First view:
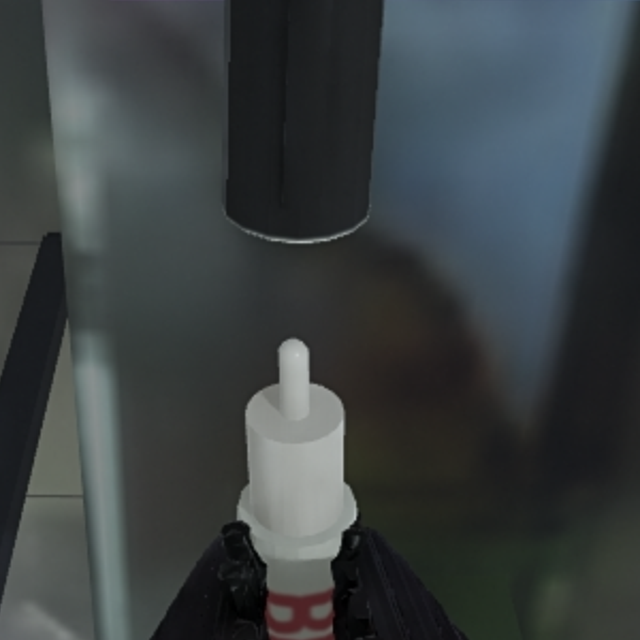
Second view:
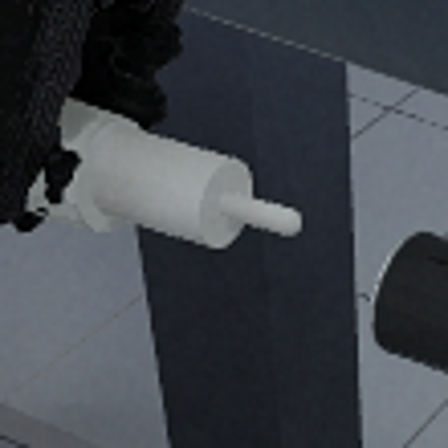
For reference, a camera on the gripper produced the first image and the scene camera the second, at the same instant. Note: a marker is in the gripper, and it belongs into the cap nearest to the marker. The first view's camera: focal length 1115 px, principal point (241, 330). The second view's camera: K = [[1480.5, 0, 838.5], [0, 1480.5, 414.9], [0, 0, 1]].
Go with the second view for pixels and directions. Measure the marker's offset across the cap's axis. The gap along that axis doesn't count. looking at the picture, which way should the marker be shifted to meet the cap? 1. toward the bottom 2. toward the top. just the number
1
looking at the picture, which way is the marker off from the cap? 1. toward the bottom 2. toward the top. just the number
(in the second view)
2
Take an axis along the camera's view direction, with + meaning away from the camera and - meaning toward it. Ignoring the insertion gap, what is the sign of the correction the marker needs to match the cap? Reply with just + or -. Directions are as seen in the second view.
+
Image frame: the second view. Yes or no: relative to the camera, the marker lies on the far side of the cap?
No
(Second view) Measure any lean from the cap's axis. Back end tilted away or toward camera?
toward
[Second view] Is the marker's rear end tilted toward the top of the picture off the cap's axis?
No
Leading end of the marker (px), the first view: (293, 341)
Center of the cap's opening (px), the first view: (295, 209)
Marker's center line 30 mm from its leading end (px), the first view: (299, 618)
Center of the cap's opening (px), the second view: (403, 289)
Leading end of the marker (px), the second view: (299, 225)
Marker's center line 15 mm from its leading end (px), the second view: (133, 176)
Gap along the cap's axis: 9.3 mm
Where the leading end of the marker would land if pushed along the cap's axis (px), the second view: (402, 262)
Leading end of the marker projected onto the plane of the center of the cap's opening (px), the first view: (298, 228)
